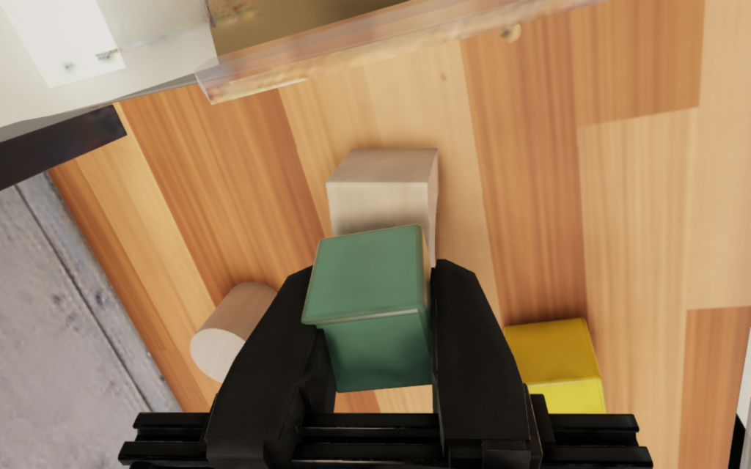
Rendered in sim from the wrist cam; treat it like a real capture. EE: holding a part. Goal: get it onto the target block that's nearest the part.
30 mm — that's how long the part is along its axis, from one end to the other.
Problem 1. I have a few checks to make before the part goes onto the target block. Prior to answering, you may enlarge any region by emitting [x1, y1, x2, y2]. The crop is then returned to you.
[250, 89, 630, 469]
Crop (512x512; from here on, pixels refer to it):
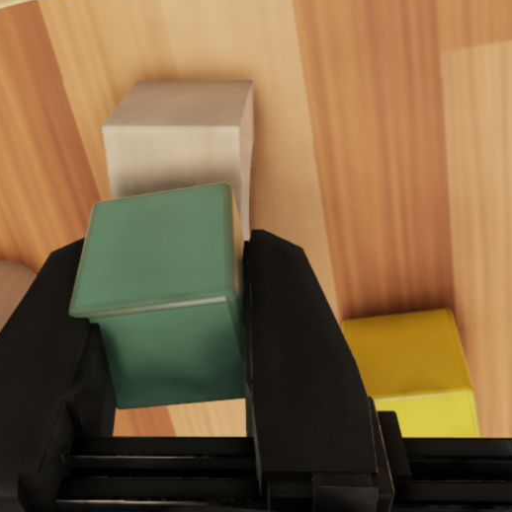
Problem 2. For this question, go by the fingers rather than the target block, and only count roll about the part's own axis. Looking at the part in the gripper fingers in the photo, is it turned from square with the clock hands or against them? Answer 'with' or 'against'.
against
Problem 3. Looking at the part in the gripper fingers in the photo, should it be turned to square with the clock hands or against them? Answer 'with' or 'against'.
with
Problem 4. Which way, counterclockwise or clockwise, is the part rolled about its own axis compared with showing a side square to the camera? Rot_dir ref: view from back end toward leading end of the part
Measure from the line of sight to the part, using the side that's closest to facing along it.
counterclockwise
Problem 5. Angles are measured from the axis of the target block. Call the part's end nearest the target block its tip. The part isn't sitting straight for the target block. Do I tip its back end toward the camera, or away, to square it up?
Toward
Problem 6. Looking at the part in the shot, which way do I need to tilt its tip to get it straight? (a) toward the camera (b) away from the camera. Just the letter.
b
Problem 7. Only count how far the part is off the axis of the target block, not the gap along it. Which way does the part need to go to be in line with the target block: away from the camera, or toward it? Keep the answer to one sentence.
It needs to go away from the camera.
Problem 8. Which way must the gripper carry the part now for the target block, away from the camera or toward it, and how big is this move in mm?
Away from the camera, 8.3 mm.
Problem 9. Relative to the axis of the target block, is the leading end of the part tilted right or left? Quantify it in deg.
11° left
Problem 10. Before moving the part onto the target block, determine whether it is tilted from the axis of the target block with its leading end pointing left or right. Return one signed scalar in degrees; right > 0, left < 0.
-11
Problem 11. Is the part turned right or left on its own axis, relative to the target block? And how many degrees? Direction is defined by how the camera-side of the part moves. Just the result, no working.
8° left
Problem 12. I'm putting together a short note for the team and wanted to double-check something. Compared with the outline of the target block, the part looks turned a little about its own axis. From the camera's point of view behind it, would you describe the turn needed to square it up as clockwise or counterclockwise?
Clockwise
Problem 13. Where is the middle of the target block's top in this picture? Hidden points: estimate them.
[179, 252]
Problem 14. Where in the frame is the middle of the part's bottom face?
[176, 241]
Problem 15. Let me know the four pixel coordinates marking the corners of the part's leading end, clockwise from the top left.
[91, 199], [230, 177], [253, 279], [129, 295]
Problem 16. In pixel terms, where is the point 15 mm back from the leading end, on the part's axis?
[172, 295]
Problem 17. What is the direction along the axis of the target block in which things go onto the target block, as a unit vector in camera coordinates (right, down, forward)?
[0.21, -0.47, 0.86]
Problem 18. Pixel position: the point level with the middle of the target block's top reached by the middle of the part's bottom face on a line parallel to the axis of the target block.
[183, 220]
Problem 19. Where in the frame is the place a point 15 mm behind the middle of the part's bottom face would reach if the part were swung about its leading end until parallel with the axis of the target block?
[159, 283]
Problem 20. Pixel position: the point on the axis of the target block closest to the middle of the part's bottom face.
[171, 273]
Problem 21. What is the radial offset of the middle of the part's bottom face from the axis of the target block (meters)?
0.0084
